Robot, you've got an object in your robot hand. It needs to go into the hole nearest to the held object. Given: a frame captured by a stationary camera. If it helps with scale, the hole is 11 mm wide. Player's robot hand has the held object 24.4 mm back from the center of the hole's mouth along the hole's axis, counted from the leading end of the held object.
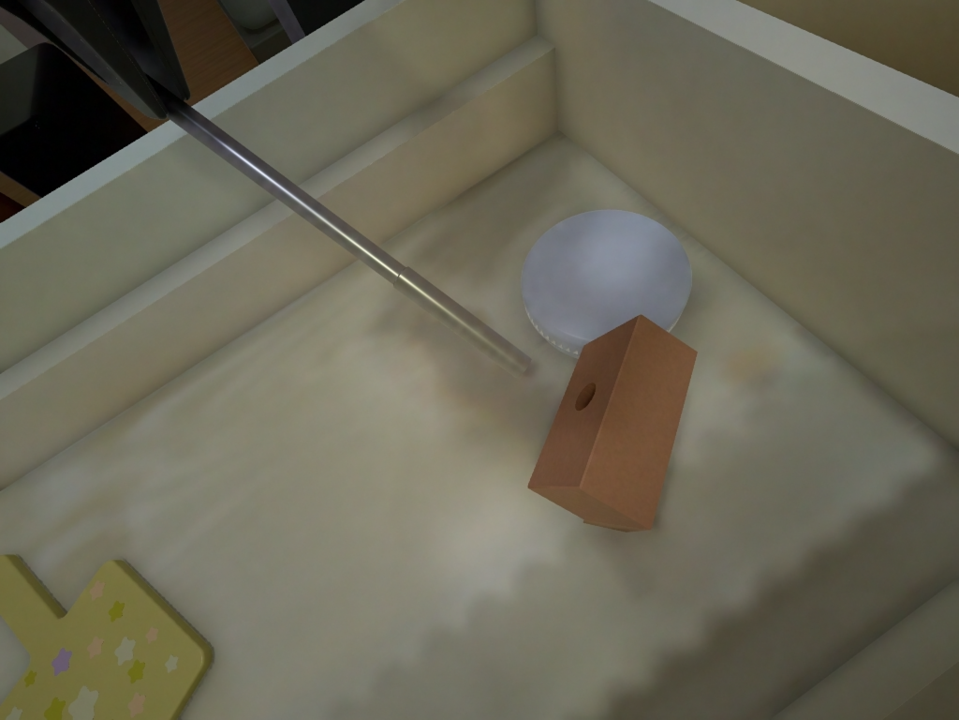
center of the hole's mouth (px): [585, 396]
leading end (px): [523, 368]
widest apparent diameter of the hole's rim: 32 px
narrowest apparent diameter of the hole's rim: 13 px
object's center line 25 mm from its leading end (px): [463, 323]
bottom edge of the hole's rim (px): [576, 410]
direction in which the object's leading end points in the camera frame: [0.80, 0.59, 0.10]
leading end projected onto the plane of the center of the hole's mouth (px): [583, 404]
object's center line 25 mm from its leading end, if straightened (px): [459, 328]

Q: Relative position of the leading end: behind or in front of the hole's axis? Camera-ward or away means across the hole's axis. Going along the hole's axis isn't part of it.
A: in front

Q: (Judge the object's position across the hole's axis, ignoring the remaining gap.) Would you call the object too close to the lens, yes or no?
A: Yes

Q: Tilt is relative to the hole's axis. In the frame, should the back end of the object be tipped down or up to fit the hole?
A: down

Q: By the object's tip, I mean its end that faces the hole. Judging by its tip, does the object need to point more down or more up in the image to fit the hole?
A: up

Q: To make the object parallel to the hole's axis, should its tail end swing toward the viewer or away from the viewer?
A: toward
